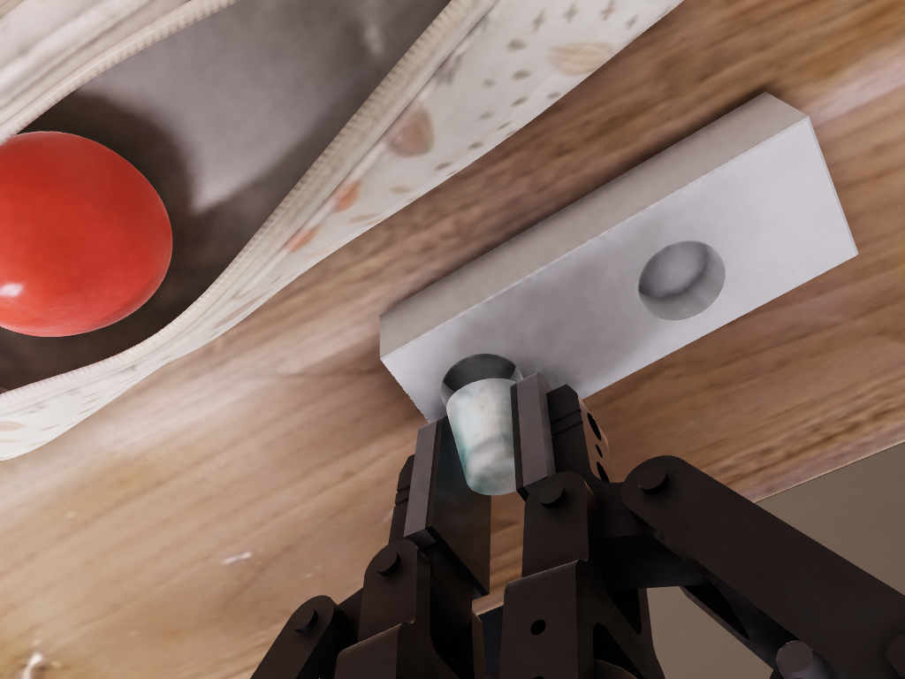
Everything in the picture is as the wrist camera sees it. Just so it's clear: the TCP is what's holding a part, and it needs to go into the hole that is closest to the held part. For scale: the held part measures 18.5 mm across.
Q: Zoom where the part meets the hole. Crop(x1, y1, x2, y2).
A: crop(380, 310, 610, 540)
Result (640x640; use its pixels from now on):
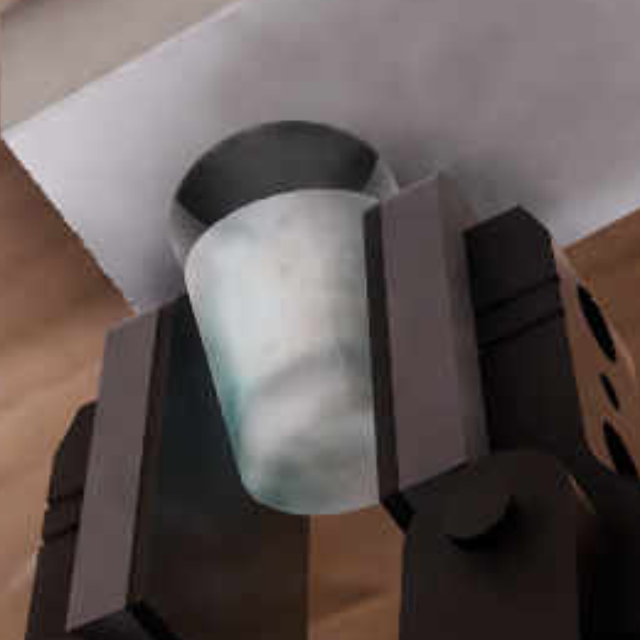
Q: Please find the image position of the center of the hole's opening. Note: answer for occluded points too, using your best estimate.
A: [285, 220]
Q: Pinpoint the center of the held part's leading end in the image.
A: [294, 256]
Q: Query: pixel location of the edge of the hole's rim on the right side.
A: [400, 197]
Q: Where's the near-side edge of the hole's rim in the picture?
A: [265, 123]
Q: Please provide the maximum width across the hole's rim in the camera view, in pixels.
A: 233 px
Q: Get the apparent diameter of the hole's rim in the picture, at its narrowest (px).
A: 193 px
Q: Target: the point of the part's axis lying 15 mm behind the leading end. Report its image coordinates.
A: [332, 411]
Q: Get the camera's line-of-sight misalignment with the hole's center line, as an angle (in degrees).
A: 34°
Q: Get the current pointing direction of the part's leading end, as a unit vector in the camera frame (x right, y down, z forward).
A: [-0.17, -0.76, 0.62]
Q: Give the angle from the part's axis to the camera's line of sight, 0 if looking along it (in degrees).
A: 56°
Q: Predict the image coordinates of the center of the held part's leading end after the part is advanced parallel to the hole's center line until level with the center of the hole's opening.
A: [287, 220]
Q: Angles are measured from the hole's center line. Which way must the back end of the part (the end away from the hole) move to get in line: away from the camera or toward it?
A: Toward it
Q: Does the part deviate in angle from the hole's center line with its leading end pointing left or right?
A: Left
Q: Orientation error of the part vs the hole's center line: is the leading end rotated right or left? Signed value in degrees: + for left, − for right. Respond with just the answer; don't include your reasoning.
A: 2
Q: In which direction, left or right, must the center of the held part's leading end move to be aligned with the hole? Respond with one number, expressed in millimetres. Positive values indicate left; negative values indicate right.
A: 0.1
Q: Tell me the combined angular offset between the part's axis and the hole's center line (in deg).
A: 22°
